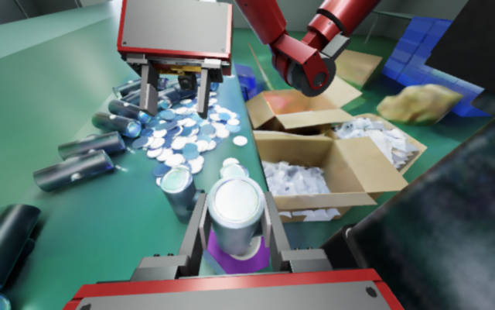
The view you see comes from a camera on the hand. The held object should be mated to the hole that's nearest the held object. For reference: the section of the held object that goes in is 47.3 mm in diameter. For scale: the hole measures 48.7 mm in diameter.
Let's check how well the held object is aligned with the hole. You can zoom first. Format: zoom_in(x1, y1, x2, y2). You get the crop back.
zoom_in(160, 140, 320, 300)
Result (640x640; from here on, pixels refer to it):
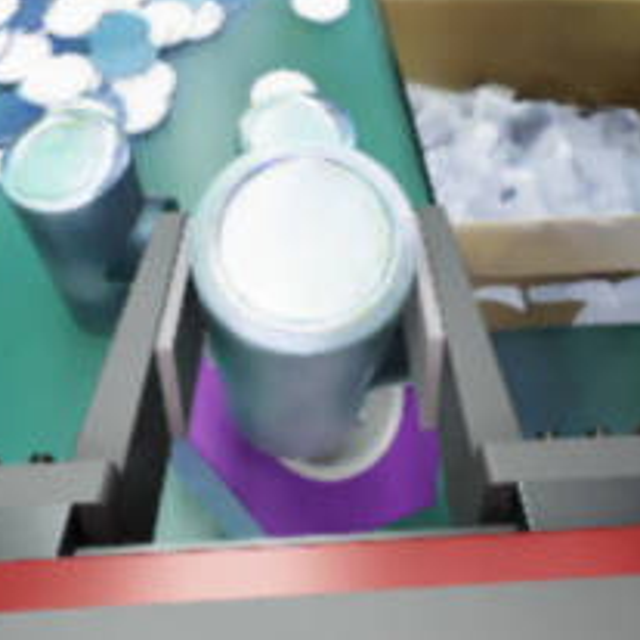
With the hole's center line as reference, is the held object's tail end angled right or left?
Left
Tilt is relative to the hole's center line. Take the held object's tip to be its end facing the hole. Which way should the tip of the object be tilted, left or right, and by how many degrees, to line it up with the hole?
Left, 14 degrees
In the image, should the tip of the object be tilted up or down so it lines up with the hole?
up
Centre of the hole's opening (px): (328, 385)
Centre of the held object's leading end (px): (296, 378)
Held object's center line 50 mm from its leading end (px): (299, 328)
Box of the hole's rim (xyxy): [260, 313, 393, 467]
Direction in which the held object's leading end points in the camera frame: [-0.08, 0.63, 0.77]
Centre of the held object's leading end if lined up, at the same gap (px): (337, 380)
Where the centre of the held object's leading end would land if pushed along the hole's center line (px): (288, 383)
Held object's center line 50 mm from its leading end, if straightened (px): (344, 345)
